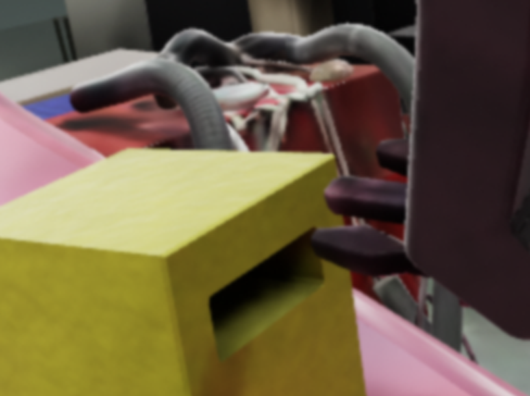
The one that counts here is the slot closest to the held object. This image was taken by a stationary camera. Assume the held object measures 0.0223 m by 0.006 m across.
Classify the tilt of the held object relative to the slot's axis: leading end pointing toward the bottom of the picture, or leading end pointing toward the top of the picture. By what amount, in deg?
4° up

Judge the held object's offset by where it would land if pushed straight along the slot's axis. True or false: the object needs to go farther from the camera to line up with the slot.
True

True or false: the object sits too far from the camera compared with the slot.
False

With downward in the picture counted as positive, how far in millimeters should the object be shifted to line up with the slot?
+13 mm

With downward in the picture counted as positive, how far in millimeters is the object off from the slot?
-13 mm

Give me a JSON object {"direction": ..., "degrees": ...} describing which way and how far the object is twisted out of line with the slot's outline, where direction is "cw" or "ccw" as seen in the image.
{"direction": "ccw", "degrees": 21}

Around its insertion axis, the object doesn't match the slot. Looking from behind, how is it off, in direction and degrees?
Counter-clockwise by 21°

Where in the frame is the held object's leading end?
(331,193)

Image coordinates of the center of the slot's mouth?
(270,290)

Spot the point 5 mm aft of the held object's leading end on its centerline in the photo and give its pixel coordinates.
(369,199)

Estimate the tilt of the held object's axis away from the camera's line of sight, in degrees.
60

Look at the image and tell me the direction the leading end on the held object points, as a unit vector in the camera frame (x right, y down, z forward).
[-0.75, -0.12, 0.65]

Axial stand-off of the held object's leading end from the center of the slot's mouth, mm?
10 mm

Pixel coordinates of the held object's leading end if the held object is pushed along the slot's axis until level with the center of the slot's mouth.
(263,190)
